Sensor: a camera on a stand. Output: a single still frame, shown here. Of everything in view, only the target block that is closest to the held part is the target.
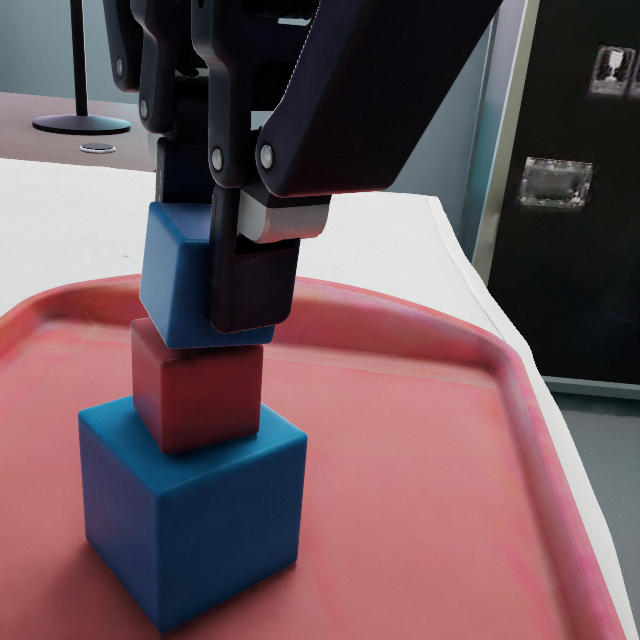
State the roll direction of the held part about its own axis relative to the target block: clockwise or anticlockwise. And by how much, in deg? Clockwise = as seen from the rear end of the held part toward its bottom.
clockwise, 2 degrees
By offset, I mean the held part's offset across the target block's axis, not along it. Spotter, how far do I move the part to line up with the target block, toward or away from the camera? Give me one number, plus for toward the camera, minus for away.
-3.7 mm
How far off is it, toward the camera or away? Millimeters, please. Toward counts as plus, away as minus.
+3.7 mm
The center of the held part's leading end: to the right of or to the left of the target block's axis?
right
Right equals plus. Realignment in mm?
-2.1 mm
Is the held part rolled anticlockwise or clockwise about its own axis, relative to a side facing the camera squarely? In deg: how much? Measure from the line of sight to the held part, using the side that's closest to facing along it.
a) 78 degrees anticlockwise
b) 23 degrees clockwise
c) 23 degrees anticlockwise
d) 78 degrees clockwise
c
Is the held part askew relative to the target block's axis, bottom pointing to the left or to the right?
left
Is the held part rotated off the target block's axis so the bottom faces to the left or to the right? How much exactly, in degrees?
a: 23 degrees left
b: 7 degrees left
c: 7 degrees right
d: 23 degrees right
b
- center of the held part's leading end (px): (204, 321)
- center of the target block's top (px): (196, 331)
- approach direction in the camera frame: [-0.08, 0.91, 0.40]
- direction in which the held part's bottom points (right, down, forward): [-0.21, 0.88, 0.42]
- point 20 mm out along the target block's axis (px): (196, 263)
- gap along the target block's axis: 4.5 mm
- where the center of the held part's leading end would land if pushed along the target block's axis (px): (203, 336)
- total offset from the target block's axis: 4.2 mm
